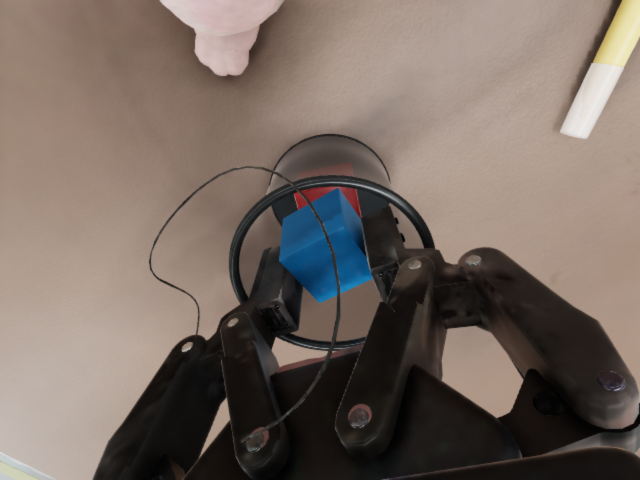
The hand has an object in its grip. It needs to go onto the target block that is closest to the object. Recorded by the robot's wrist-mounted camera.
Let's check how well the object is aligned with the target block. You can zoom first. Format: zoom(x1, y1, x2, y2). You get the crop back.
zoom(200, 130, 360, 290)
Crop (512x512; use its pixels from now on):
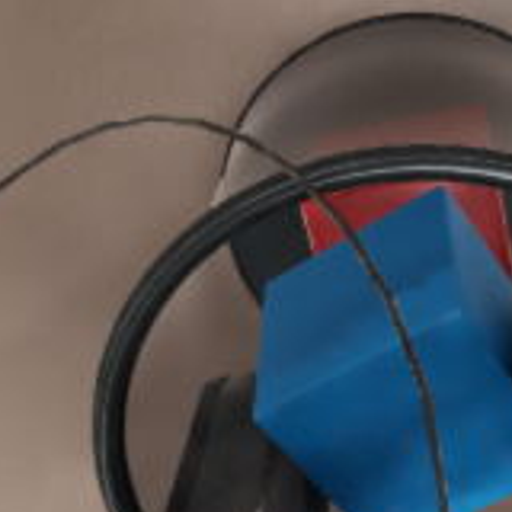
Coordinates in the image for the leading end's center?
(406, 305)
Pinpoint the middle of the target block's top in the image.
(415, 269)
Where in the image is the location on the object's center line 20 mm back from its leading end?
(412, 380)
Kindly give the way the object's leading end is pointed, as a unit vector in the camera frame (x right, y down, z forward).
[-0.03, -0.61, 0.79]
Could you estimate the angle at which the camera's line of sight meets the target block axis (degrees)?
25
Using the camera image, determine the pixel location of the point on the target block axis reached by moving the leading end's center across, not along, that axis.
(416, 307)
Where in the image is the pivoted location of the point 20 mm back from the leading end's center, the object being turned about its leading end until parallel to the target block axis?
(406, 364)
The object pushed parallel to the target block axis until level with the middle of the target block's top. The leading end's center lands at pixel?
(407, 267)
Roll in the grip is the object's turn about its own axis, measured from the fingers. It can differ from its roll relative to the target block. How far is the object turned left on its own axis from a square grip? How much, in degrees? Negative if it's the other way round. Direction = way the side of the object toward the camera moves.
11
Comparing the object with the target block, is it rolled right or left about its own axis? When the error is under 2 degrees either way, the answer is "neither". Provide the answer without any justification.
left
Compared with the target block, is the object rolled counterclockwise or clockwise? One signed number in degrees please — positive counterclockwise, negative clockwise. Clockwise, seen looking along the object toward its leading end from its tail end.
20
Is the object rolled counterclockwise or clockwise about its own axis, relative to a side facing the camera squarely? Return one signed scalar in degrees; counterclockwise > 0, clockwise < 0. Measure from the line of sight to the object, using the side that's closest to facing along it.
28
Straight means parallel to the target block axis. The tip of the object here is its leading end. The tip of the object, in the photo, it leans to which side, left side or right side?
left
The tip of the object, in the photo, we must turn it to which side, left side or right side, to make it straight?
right
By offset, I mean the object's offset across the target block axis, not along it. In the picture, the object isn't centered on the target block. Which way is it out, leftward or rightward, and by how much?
Leftward, 2 mm
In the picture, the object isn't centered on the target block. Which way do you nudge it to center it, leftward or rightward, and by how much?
Rightward, 2 mm
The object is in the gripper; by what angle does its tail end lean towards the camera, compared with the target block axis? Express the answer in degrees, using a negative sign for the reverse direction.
-8
